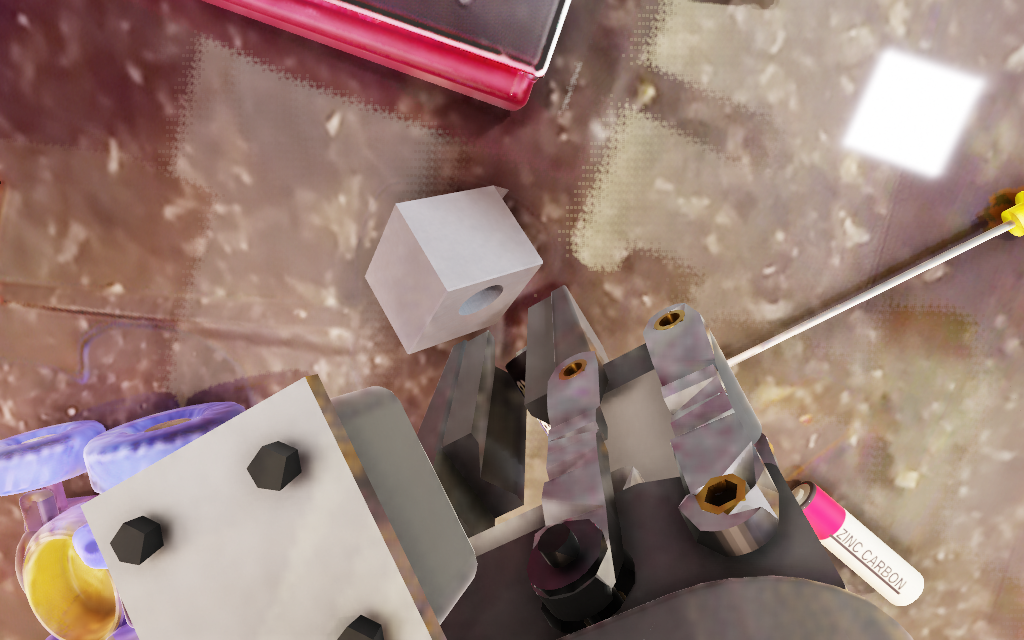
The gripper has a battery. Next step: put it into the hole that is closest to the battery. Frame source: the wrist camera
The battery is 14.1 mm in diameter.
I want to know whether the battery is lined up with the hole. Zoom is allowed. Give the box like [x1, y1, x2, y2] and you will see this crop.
[430, 240, 560, 370]
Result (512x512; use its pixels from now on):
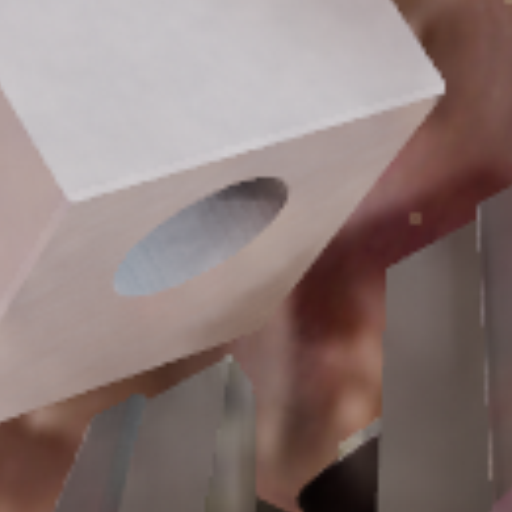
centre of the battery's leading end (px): (364, 430)
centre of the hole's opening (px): (201, 237)
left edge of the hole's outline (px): (115, 290)
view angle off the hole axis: 71 degrees
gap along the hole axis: 18.0 mm
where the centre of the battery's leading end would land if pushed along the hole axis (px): (242, 231)

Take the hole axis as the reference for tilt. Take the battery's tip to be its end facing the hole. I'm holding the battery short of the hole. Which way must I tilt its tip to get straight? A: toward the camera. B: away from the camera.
B

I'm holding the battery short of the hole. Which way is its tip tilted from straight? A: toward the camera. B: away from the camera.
A

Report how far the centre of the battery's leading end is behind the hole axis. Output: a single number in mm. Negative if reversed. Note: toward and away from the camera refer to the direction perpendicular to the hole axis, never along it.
3.7

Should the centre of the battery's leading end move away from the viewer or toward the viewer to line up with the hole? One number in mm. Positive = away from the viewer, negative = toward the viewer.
-3.7

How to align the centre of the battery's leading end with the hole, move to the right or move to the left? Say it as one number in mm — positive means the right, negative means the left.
-2.8
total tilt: 8 degrees
